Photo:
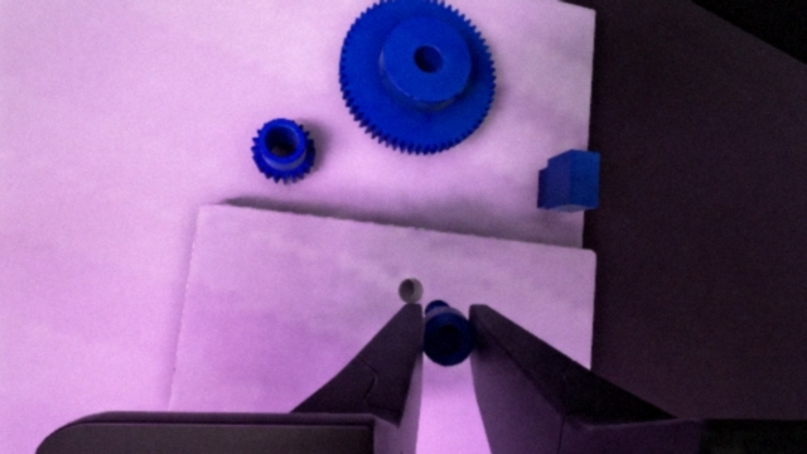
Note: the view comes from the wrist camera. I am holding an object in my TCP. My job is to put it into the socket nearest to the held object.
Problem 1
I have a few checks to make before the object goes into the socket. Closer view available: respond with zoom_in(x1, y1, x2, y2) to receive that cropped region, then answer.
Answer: zoom_in(360, 250, 520, 410)
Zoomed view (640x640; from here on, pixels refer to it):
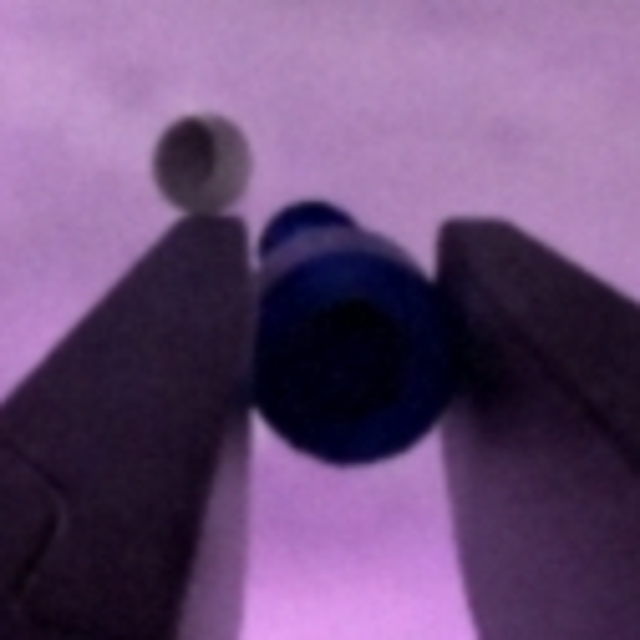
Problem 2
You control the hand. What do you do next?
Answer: Swing the object's rear end 12.4 degrees right and 5.6 degrees toward the top of the picture, pivoting on its leading end. Shift the object 1.7 mm left and 5.1 mm toward the top of the picture. Then slide it straight in.
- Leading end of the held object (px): (311, 254)
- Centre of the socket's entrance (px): (203, 163)
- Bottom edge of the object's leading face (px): (311, 309)
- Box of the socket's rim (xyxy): [154, 113, 251, 214]
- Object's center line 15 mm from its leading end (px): (328, 302)
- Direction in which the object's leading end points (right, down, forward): [0.00, -0.01, 1.00]
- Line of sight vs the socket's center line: 13.8 degrees
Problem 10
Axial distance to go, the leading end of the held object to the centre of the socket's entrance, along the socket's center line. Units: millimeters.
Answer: Unclear from nearly end-on: roughly 22 to 39 mm. A look from the side would help.
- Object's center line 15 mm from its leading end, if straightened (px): (377, 279)
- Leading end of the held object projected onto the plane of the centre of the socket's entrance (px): (222, 220)
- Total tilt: 13.7 degrees
